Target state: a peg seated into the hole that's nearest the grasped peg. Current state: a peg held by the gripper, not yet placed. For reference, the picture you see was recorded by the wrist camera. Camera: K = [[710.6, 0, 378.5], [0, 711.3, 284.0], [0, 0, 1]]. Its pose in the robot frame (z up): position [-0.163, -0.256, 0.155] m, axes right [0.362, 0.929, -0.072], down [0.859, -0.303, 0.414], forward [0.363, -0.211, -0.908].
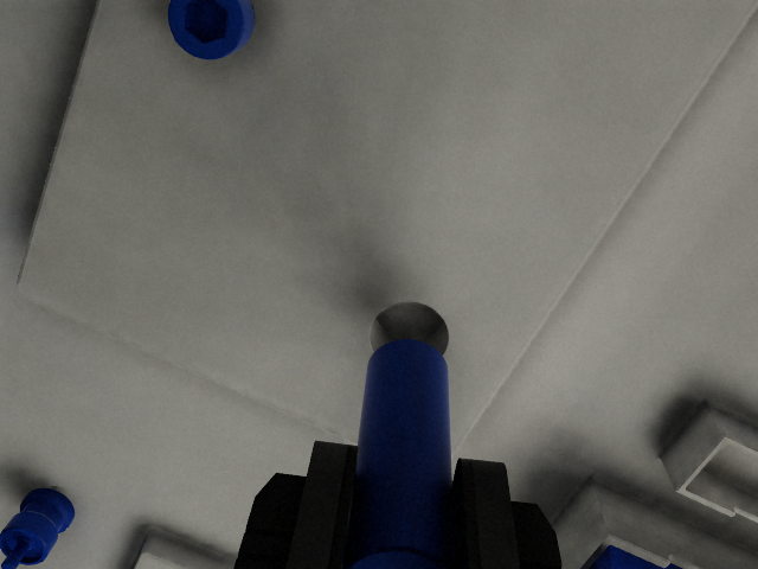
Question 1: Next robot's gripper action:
Swing the peg's tail end 6 degrees to the near side, pivoting on its leading end. Then push it straight in.
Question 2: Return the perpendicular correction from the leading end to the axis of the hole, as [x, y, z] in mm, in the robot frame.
[-0.3, -0.1, 0.0]
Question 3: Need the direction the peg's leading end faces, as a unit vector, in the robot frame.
[-0.10, 0.03, -0.99]
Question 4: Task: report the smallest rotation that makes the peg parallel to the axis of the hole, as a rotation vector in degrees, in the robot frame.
[-2, -6, 0]
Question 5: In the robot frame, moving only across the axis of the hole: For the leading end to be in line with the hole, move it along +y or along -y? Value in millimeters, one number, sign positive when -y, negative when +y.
0
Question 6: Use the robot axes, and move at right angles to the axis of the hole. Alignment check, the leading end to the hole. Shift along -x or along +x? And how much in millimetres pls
0 mm
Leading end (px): (407, 371)
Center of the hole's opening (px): (408, 337)
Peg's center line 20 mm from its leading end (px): (404, 441)
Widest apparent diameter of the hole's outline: 78 px
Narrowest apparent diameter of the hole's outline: 68 px
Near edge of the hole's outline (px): (411, 302)
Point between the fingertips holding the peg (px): (400, 528)
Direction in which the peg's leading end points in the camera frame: [0.06, -0.51, 0.86]
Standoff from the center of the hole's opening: 13 mm
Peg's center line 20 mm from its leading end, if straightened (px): (403, 431)
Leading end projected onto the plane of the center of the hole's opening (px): (409, 338)
